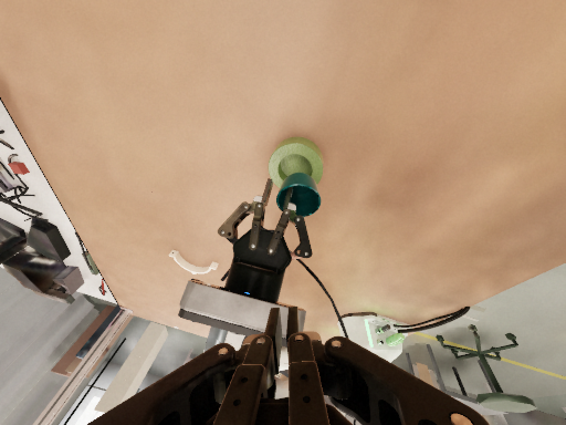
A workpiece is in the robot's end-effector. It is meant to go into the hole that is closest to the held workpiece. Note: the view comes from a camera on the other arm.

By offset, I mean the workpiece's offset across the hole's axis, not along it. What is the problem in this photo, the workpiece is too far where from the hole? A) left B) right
B
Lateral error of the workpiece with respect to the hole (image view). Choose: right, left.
Right
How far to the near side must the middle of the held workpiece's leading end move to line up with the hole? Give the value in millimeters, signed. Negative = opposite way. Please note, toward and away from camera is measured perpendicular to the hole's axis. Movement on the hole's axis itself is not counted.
2.8
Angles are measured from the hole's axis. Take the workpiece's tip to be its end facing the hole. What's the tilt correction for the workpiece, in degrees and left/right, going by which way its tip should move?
5° right
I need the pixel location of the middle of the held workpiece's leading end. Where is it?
(299, 183)
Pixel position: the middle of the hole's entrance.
(294, 170)
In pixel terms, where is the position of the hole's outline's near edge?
(298, 154)
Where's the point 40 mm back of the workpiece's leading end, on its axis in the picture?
(298, 200)
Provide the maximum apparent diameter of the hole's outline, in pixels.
35 px
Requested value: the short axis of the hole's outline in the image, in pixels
31 px
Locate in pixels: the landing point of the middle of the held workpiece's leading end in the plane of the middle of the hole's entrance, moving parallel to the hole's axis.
(301, 173)
